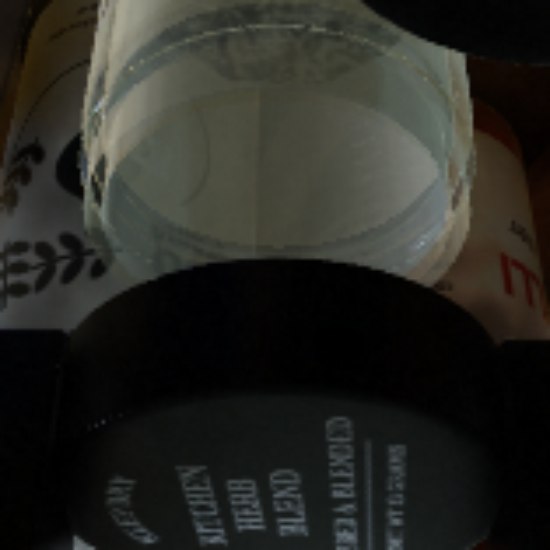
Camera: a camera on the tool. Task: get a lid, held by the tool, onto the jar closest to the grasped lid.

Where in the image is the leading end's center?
(281, 389)
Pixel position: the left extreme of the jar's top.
(83, 225)
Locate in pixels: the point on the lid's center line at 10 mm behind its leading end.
(280, 470)
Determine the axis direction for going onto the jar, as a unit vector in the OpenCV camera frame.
[0.00, -0.79, 0.61]
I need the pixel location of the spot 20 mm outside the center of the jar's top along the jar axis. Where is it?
(275, 377)
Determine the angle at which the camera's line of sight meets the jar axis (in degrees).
51 degrees
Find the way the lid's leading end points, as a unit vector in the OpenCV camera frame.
[0.00, -0.79, 0.61]
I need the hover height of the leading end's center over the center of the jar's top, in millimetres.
16 mm
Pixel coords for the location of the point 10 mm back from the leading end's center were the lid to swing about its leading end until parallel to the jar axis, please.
(280, 470)
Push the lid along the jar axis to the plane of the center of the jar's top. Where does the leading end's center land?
(282, 273)
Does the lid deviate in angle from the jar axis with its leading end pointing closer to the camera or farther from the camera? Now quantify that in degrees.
0 degrees
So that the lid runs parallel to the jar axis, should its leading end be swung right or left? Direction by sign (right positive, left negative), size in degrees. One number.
0
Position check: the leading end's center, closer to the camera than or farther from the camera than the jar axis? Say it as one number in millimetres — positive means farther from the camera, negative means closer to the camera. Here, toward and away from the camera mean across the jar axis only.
9
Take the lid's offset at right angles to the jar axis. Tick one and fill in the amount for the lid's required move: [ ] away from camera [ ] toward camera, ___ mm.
Toward camera, 9 mm
